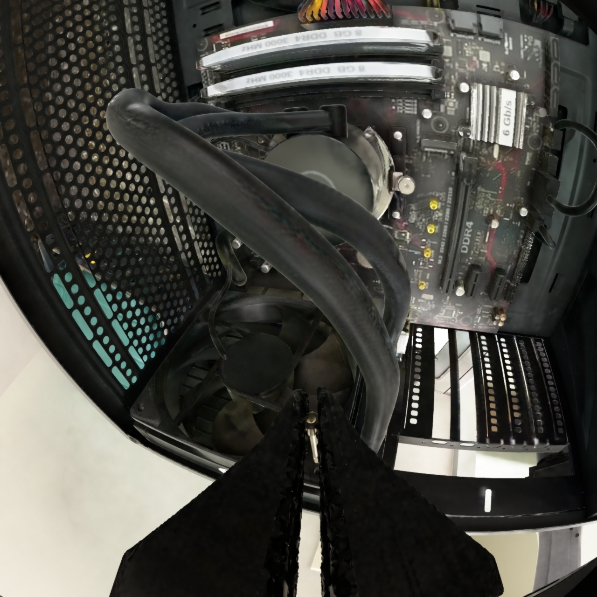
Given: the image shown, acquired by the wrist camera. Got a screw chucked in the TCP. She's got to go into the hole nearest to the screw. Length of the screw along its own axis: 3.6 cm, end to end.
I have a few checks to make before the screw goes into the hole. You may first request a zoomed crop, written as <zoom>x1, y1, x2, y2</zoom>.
<zoom>280, 400, 380, 500</zoom>
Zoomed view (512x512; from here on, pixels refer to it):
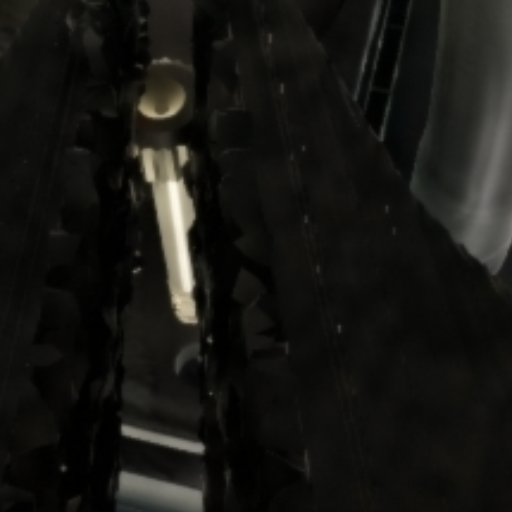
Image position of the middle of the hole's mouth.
(200,364)
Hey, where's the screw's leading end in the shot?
(193,308)
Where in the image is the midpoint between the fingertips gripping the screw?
(165,14)
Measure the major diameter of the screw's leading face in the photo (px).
40 px
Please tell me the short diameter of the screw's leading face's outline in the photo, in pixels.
34 px
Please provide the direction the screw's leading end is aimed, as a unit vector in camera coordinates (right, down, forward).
[0.11, 0.82, 0.56]
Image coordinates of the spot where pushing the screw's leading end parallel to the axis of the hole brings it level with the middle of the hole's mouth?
(193,312)
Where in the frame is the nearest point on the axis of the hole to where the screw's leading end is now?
(200,360)
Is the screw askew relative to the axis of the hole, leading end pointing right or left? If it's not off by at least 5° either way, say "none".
none
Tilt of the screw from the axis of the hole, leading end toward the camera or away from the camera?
toward
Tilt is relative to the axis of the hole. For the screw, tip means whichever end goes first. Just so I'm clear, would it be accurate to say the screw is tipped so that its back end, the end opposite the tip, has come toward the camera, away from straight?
No
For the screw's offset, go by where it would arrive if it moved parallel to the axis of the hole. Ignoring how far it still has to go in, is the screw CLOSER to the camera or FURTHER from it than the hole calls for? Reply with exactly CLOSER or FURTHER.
FURTHER
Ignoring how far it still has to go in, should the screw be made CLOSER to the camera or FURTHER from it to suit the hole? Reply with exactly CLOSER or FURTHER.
CLOSER
